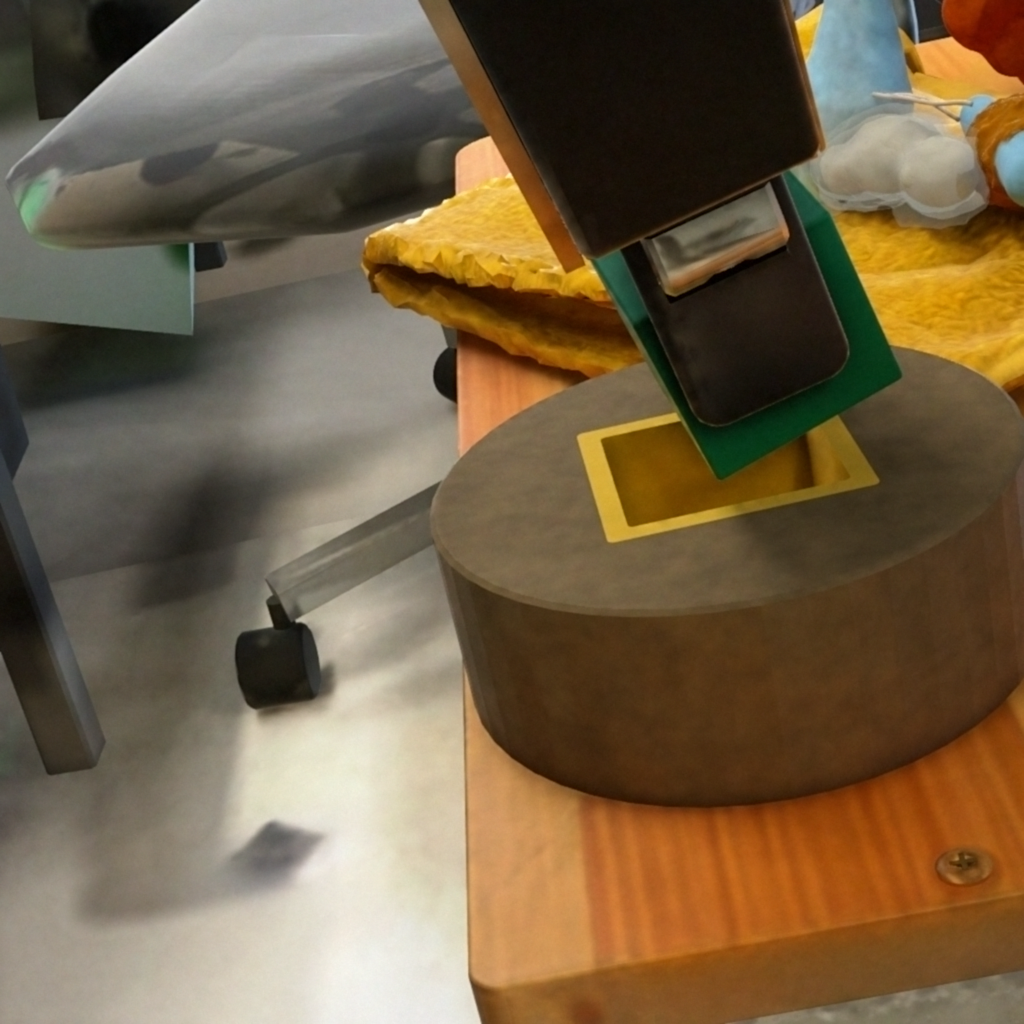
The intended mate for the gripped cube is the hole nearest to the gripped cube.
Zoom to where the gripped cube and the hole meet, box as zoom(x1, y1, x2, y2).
zoom(434, 180, 1024, 770)
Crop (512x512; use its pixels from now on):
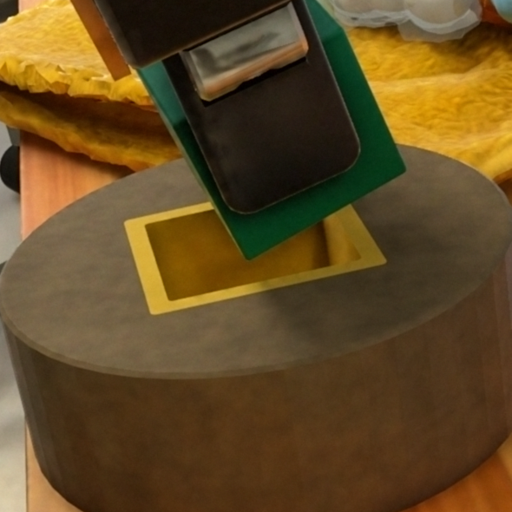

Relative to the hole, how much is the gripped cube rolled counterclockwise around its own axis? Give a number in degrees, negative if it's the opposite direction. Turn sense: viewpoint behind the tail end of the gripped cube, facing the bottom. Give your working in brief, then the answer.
Across its bottom, its midline runs from (220, 219) to (374, 131)
Matched to the hole, that would run from (218, 215) to (377, 135)
So it's rolled about 5° counterclockwise
Final answer: 5

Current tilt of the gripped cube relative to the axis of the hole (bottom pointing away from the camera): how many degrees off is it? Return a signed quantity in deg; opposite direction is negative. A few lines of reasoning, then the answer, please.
If it were straight, the gripped cube would be seen about 67° from end-on
It's seen about 55° from end-on
Its tail end leans 67 - 55 = 12° closer to the camera, so its bottom points farther from the camera
Final answer: 12

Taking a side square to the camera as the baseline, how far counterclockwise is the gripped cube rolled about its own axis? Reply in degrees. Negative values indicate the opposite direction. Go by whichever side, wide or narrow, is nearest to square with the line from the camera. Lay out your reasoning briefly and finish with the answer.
Across its bottom, its midline runs from (220, 219) to (374, 131)
Square to the camera, that would run from (218, 215) to (377, 135)
So it's rolled about 5° counterclockwise
Final answer: 5

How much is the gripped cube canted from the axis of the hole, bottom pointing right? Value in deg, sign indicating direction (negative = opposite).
15

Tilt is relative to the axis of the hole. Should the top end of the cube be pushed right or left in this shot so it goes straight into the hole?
Right.

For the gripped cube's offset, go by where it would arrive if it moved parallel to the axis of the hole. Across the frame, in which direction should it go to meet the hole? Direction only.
left

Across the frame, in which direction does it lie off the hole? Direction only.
right

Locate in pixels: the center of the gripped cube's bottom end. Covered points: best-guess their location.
(297, 175)

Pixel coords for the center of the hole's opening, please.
(247, 240)

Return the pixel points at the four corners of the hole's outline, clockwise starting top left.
(143, 224), (318, 185), (362, 259), (168, 301)

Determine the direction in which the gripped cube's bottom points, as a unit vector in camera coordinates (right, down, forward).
[0.45, 0.69, 0.57]

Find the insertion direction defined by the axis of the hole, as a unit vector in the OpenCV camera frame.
[0.20, 0.88, 0.44]

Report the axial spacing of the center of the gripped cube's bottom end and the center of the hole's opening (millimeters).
9.8 mm

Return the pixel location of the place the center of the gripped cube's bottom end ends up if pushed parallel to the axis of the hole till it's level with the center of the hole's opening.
(305, 228)
